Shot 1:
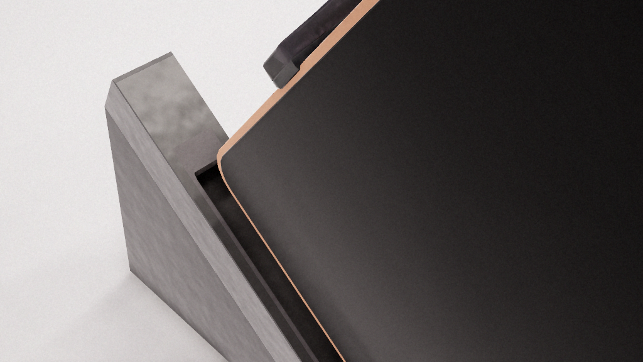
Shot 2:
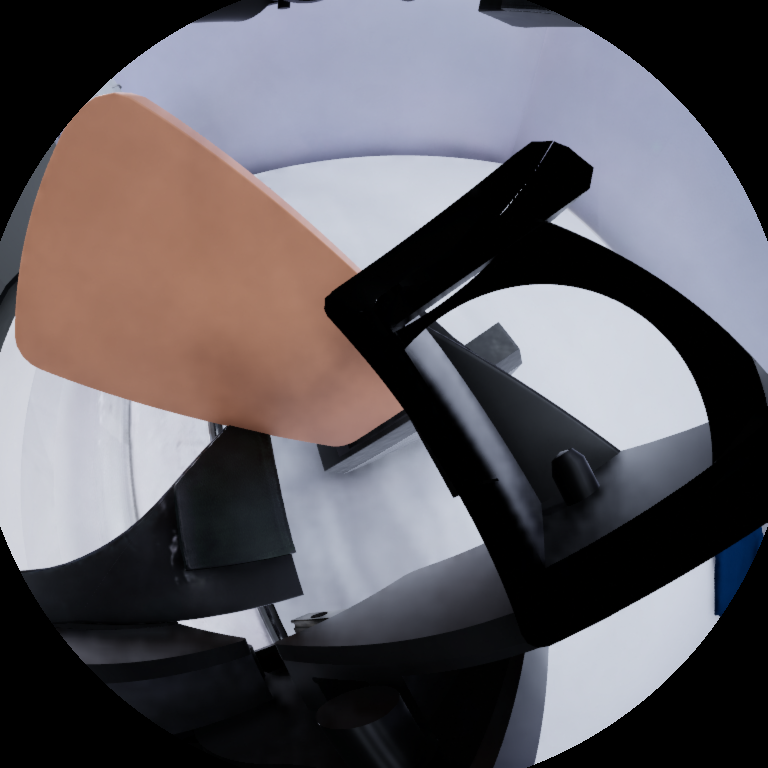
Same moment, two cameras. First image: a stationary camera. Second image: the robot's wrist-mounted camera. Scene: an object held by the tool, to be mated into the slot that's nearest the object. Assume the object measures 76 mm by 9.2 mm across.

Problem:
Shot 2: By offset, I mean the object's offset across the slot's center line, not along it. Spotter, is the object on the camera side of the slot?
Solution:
Yes
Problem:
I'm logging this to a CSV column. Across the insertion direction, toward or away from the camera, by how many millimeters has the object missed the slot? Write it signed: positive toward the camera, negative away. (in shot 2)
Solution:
2.1
